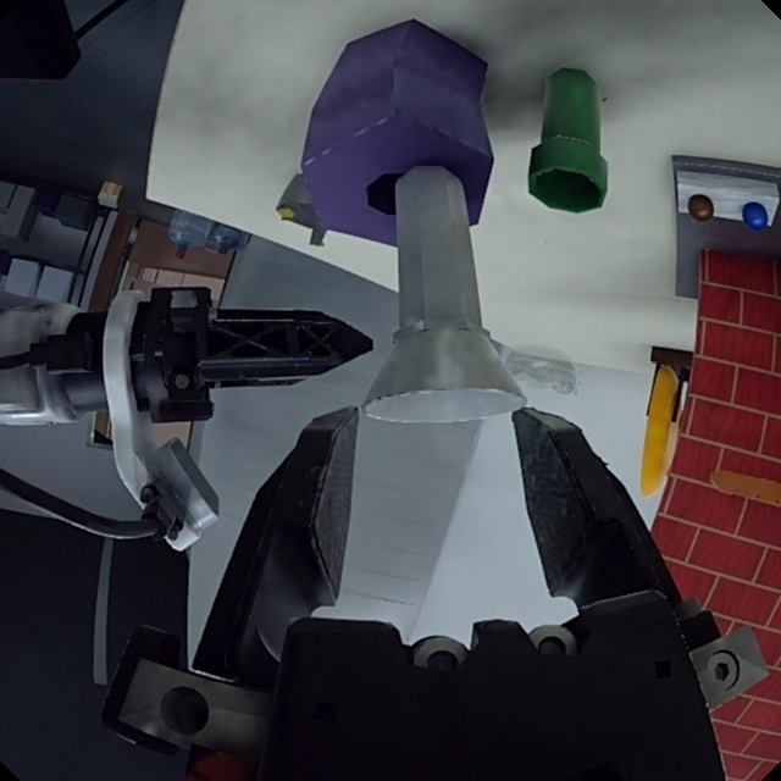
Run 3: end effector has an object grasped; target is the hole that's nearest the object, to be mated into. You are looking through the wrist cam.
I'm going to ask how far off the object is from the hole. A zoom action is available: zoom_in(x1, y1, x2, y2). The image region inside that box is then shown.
zoom_in(230, 50, 580, 400)
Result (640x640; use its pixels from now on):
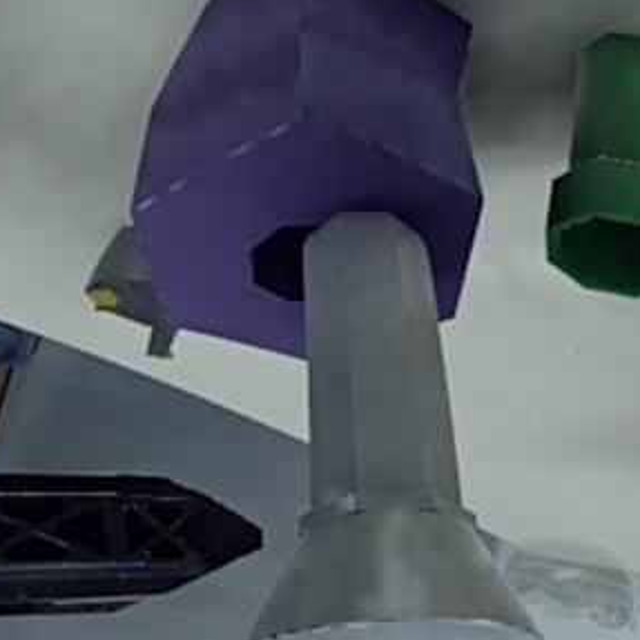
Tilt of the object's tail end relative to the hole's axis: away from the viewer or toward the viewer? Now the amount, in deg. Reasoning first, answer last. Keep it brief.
If it were straight, the object would be seen about 47° from end-on
It's seen about 45° from end-on
Its tail end leans 47 - 45 = 2° toward the viewer, so its leading end points away from the viewer
Answer: 2 degrees toward
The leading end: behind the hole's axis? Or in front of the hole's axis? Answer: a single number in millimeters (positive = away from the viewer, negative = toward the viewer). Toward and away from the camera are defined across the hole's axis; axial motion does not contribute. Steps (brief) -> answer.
Leading end at (362, 249), hole at (309, 265)
Gap along the axis ≈ 1.2 mm
Pushed straight in, it lands at (362, 245)
Its miss has a component of 18.2 px toward the viewer
Scale that way ≈ 3.35 px/mm
Offset = 18.2 / 3.35 = 5.4 mm
Answer: -5.4
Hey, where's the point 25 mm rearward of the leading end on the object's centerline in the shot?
(372, 350)
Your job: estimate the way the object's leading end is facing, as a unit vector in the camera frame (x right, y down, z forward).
[-0.01, -0.97, 0.24]
